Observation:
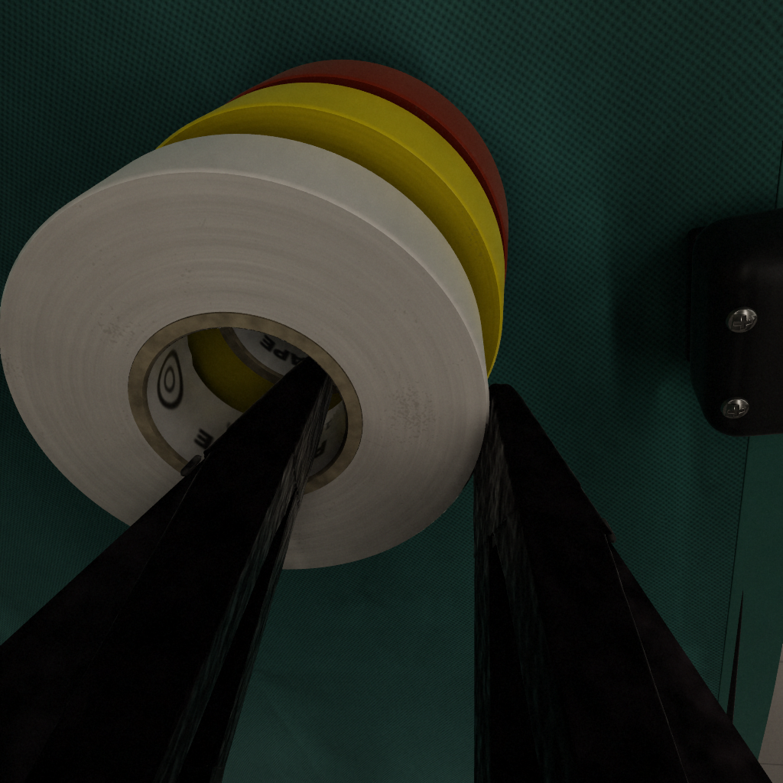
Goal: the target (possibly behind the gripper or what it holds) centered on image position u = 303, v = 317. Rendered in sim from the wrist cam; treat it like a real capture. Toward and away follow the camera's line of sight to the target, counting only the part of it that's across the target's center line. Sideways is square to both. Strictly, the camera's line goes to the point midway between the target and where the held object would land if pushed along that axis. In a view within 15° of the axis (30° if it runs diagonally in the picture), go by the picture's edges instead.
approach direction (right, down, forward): [0.17, -0.58, 0.80]
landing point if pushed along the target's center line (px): [288, 327]
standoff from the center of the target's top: 10 mm

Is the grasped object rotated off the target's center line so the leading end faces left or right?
left
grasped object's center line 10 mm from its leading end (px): [259, 384]

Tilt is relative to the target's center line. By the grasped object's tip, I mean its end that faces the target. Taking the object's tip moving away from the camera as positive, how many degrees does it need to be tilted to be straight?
-4°

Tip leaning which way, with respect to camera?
Away from the camera.
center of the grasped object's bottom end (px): [272, 353]
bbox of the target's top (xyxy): [113, 107, 503, 462]

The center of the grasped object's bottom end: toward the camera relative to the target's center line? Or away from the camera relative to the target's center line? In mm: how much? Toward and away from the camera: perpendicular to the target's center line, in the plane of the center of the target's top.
4 mm away

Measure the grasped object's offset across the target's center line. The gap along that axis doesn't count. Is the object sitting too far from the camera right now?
Yes
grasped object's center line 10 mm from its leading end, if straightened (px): [253, 384]
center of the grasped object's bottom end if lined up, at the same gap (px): [287, 343]
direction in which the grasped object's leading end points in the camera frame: [0.06, -0.58, 0.81]
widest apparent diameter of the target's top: 409 px
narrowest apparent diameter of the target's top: 334 px
